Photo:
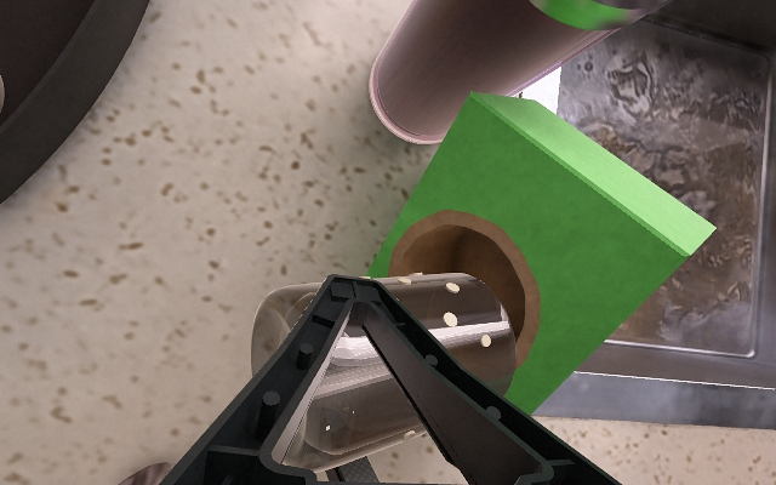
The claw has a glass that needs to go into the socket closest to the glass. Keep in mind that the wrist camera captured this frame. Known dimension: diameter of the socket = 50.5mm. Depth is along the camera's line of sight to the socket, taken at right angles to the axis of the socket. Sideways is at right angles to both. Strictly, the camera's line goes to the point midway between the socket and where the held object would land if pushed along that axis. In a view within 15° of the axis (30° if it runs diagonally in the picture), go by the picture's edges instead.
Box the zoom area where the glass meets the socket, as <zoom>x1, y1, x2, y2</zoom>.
<zoom>240, 45, 680, 485</zoom>
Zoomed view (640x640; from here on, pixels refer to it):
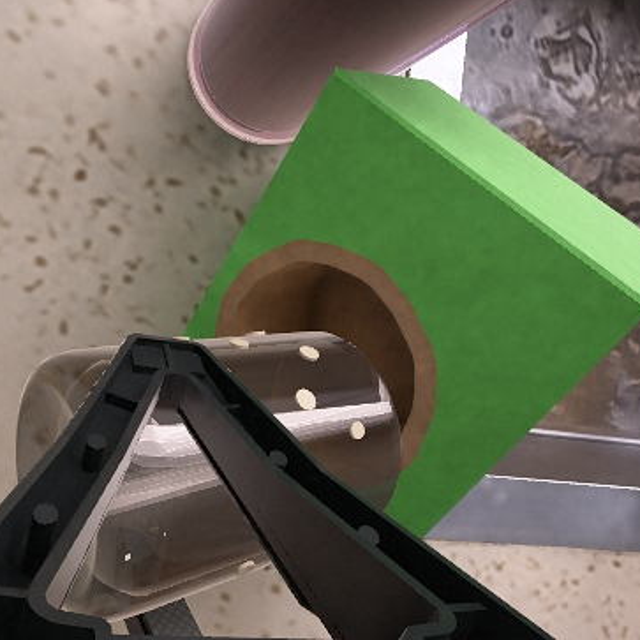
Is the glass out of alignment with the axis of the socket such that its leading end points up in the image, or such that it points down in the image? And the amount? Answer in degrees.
down, 13 degrees
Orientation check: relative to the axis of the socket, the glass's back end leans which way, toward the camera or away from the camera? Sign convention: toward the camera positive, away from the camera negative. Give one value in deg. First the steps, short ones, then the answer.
Leading end at (329, 429)
30 mm back along its center line: (214, 454)
If it were straight, that would be at (248, 478)
The difference has a component of 24.3 px away from the camera
At about 3.79 px/mm, that's 24.3 / 3.79 = 6.4 mm
Its back end leans asin(6.4 / 30) = 12° that way, so its leading end points toward the camera
Answer: -12
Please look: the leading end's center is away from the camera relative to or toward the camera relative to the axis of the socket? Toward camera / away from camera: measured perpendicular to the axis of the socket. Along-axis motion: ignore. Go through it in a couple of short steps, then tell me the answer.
Leading end at (329, 429), socket at (313, 368)
Gap along the axis ≈ 10.5 mm
Pushed straight in, it lands at (353, 415)
Its miss has a component of 11.8 px toward the camera
Scale that way ≈ 3.57 px/mm
Offset = 11.8 / 3.57 = 3.3 mm
Answer: toward
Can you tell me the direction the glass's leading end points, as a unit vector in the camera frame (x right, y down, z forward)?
[0.83, -0.06, 0.55]
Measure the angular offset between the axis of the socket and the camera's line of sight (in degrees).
35 degrees
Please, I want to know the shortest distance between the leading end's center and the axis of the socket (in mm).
14.1 mm
